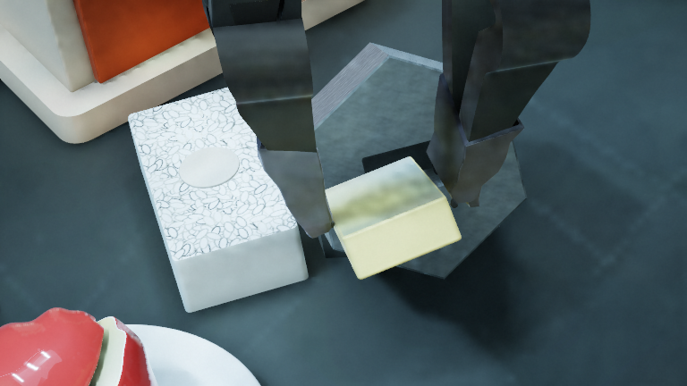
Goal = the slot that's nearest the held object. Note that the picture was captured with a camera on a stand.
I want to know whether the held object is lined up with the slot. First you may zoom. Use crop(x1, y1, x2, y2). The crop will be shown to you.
crop(210, 10, 510, 310)
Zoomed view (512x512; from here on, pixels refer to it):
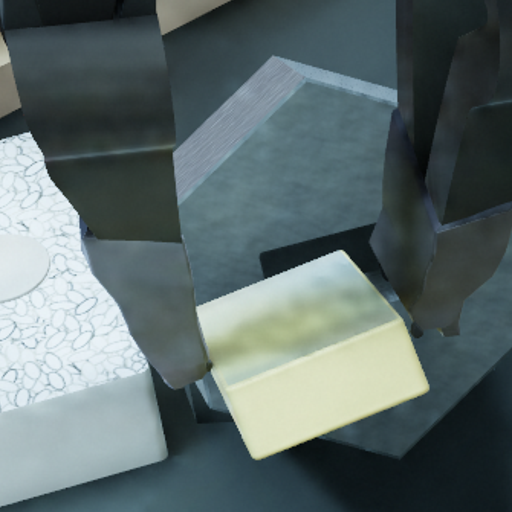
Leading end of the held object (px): (277, 311)
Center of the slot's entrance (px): (353, 270)
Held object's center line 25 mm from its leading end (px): (292, 335)
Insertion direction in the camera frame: [-0.09, -0.13, 0.99]
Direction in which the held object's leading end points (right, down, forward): [-0.08, -0.14, 0.99]
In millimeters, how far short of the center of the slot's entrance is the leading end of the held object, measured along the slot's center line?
Can't tell exactly when looking along the axis: roughly 0 to 50 mm. A side view would settle it.
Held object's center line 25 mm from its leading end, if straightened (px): (295, 334)
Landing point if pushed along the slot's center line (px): (269, 302)
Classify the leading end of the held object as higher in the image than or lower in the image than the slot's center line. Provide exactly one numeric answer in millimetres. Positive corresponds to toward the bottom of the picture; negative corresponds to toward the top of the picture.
+5
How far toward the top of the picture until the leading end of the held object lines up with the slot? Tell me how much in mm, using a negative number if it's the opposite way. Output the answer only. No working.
+5
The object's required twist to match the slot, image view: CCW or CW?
CW
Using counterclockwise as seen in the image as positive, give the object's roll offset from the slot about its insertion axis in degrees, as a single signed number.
7
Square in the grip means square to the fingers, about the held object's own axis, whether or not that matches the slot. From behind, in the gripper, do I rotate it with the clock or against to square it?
with
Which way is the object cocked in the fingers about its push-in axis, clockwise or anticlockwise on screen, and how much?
anticlockwise, 14°
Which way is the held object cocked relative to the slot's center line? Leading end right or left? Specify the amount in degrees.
1° right
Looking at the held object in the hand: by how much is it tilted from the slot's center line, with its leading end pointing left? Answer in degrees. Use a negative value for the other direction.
-1
